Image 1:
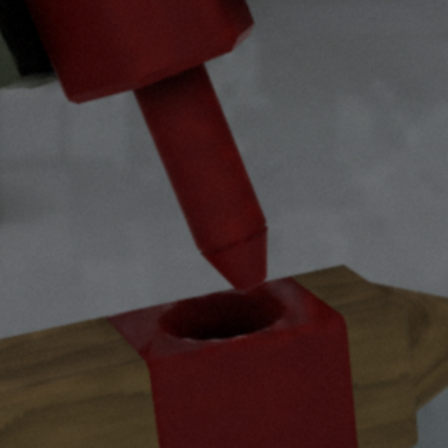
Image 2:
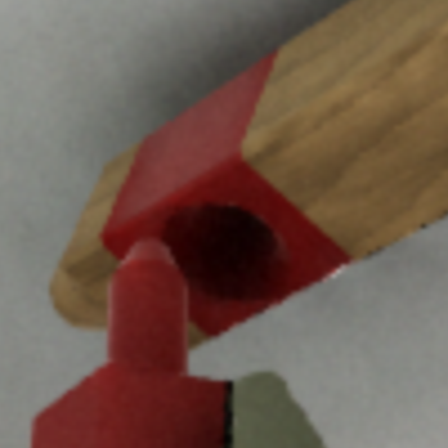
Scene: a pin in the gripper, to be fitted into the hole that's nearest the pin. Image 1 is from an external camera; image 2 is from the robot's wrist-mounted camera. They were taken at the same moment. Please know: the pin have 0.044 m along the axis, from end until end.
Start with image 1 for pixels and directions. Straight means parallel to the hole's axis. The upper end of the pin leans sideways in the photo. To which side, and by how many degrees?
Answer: Left, 15°
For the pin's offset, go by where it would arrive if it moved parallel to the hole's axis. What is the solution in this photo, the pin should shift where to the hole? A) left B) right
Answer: A
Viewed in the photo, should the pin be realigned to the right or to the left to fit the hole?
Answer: Left
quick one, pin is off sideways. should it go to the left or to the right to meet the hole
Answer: to the left
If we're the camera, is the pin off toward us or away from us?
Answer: toward us
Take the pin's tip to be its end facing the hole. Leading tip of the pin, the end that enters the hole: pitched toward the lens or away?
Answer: Toward the lens
